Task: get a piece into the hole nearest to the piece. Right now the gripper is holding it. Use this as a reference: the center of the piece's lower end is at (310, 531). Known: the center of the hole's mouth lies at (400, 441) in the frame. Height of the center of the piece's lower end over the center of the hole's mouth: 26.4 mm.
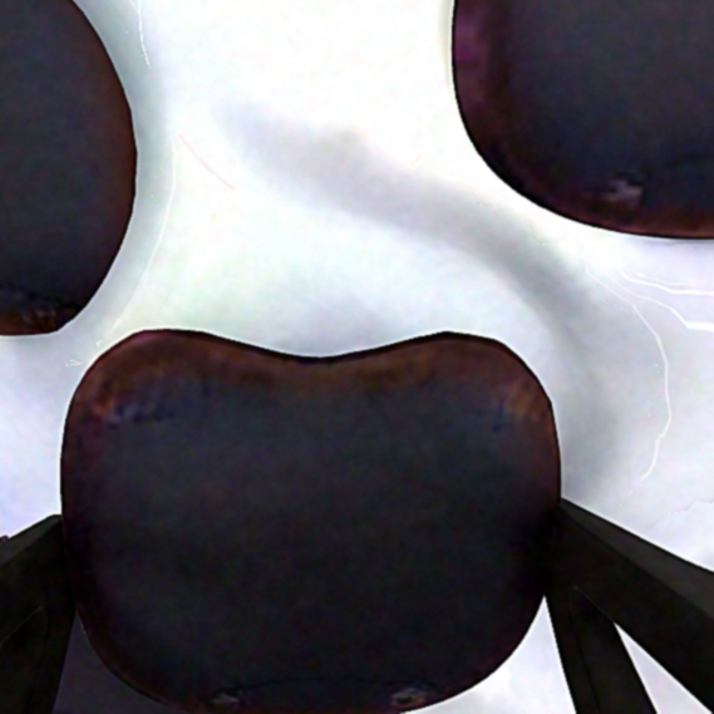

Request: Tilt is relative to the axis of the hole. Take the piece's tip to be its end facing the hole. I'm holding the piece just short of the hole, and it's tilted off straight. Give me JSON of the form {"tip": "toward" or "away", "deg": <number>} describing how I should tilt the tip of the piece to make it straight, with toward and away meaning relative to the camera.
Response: {"tip": "toward", "deg": 4.7}

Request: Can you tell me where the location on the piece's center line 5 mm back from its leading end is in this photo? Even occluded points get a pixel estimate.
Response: (310, 552)

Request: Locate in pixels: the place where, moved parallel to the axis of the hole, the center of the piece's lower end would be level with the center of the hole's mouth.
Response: (335, 434)

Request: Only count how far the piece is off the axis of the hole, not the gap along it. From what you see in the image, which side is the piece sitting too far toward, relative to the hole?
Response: The left

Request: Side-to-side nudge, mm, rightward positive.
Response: 12.5 mm

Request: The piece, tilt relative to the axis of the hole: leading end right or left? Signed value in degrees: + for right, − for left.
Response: -9.8

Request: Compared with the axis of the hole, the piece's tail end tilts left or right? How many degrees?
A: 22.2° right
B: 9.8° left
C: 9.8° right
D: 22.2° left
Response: C

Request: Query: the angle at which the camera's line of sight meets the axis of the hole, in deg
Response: 36.4

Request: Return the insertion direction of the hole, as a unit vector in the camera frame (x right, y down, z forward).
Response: [0.13, -0.45, 0.89]
